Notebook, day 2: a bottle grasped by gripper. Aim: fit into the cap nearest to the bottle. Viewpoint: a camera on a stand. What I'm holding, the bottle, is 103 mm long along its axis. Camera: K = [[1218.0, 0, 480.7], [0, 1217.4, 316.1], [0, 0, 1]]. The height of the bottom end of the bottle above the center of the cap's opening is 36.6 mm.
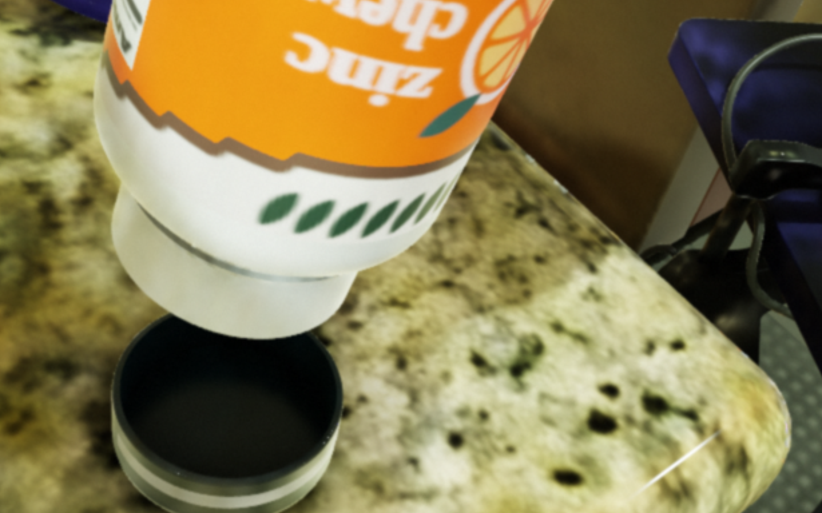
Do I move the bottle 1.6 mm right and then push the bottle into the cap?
No. Tilt the bottle's rear end 10.6 deg left and 2.9 deg to the near side, pivoting on its lower end. Then make that move, and push it straight in.
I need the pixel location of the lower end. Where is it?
(235, 244)
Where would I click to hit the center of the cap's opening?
(230, 387)
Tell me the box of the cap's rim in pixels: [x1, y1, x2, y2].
[119, 305, 336, 477]
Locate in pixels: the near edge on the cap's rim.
(221, 478)
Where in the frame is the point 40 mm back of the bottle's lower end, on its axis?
(315, 36)
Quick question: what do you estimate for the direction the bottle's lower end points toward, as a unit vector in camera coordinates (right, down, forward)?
[-0.39, 0.64, 0.66]
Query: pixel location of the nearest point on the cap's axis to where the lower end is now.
(246, 245)
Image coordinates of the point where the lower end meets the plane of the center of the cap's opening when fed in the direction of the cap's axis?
(221, 387)
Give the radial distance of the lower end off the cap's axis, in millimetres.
1.6 mm
